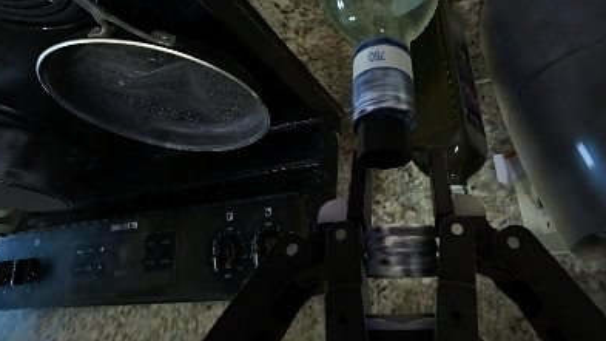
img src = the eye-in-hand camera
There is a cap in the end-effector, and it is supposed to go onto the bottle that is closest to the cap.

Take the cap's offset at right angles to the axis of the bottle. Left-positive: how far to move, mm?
5.4 mm
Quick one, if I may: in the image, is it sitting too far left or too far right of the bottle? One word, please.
right
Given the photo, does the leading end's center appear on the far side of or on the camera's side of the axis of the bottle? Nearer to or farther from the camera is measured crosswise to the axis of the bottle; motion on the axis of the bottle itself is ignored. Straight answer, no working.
far side
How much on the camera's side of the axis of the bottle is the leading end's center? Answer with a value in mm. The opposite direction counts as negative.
-10.4
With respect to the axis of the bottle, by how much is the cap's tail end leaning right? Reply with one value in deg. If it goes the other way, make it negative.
-1
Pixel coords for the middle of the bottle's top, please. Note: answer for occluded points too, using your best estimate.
(385, 159)
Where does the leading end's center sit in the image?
(400, 229)
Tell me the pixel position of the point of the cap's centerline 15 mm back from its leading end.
(401, 268)
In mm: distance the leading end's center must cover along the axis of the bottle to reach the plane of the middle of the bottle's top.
27.2 mm
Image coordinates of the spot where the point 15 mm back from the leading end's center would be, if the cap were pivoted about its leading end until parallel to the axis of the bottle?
(402, 268)
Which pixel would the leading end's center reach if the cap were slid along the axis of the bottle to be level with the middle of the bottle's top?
(397, 167)
